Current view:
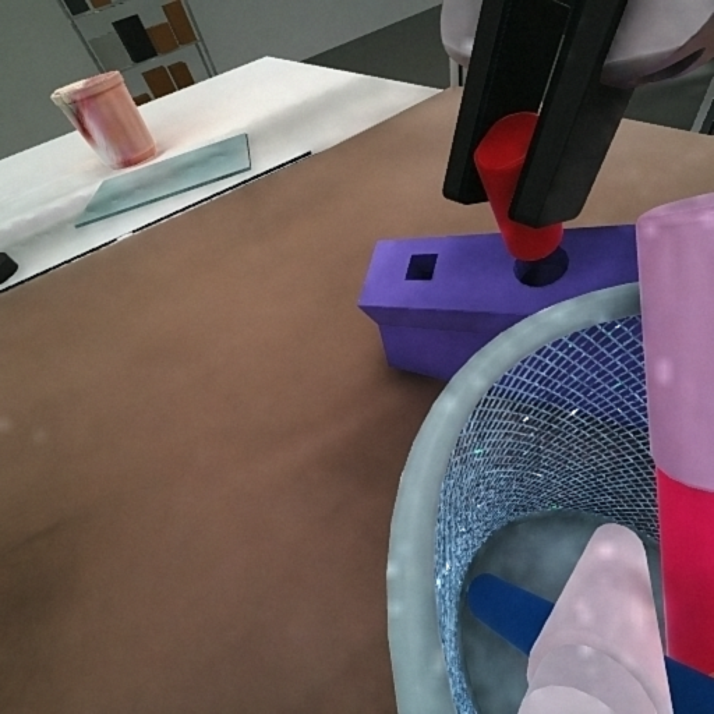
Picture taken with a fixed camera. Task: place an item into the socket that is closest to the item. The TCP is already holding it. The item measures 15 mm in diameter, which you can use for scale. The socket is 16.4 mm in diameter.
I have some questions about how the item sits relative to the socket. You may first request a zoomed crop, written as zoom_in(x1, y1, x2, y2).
zoom_in(420, 100, 710, 390)
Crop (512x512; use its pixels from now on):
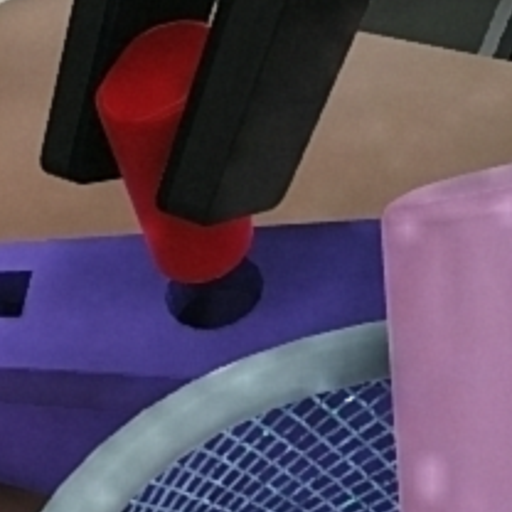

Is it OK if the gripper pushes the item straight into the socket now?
No. Tilt the item's tail end 2° right and 3° away from the camera, pivoting on its leading end. Move the item 0.5 mm right and 1.6 mm away from the camera. Then push it straight in.
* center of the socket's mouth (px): (212, 290)
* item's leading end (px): (201, 247)
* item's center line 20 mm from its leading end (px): (183, 172)
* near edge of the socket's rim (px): (219, 328)
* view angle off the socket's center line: 32°
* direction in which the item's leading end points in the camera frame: [0.52, 0.28, 0.81]
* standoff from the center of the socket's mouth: 16.5 mm
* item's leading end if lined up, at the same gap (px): (204, 238)
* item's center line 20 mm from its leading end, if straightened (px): (187, 165)
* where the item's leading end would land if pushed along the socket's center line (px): (210, 298)
